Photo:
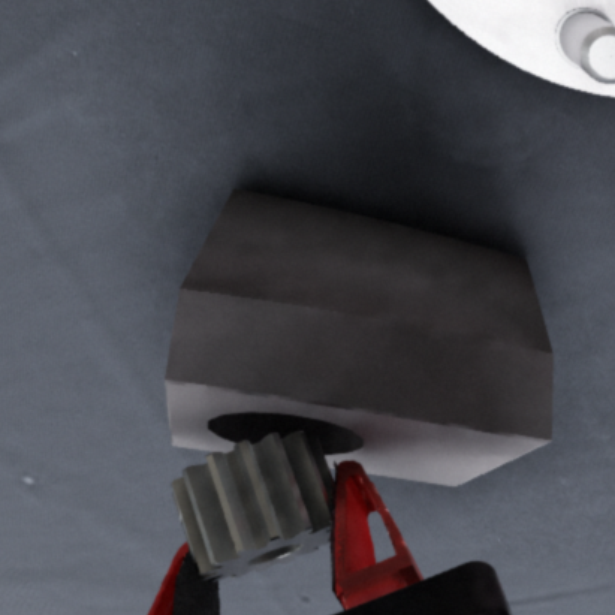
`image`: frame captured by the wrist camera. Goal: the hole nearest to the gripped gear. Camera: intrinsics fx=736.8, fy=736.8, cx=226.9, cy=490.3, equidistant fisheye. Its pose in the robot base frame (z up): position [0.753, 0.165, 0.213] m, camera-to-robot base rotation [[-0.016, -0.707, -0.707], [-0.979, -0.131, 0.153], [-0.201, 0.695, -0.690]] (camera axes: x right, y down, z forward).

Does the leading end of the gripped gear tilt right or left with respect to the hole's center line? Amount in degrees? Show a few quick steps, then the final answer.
Leading end at (244, 465)
20 mm back along its center line: (268, 534)
If it were straight, that would be at (235, 538)
The difference has a component of 32.4 px right
At about 3.77 px/mm, that's 32.4 / 3.77 = 8.6 mm
Its tail end leans asin(8.6 / 20) = 25° that way, so its leading end points left
Answer: Left, 25°

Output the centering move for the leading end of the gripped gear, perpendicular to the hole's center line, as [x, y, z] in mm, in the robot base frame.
[0.4, -10.0, 0.0]

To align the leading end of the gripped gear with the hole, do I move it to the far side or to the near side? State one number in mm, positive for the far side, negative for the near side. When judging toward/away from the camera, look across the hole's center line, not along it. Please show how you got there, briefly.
Leading end at (244, 465), hole at (285, 435)
Gap along the axis ≈ 9.4 mm
Pushed straight in, it lands at (249, 432)
Its miss has a component of 1.2 px to the far side
Scale that way ≈ 0.89 px/mm
Offset = 1.2 / 0.89 = 1.3 mm
Answer: -1.3

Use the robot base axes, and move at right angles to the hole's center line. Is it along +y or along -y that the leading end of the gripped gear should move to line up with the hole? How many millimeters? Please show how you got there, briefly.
Move right ≈ 10.0 mm, along [-0.07, -0.99, -0.08]
Move to the far side ≈ -1.4 mm, along [-0.81, 0.11, -0.57]
y: 10.0 × -0.99 + -1.4 × 0.11 = -10.1 mm
Answer: -y, 10.1 mm

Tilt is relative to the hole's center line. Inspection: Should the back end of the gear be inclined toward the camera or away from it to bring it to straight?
The back end should be inclined 7° away from the camera.

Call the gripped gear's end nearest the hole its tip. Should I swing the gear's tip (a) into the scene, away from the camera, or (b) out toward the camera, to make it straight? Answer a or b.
b

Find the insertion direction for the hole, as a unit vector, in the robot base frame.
[0.58, 0.02, -0.82]
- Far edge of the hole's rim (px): (281, 452)
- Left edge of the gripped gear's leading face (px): (169, 488)
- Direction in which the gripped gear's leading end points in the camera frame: [-0.31, -0.91, 0.26]
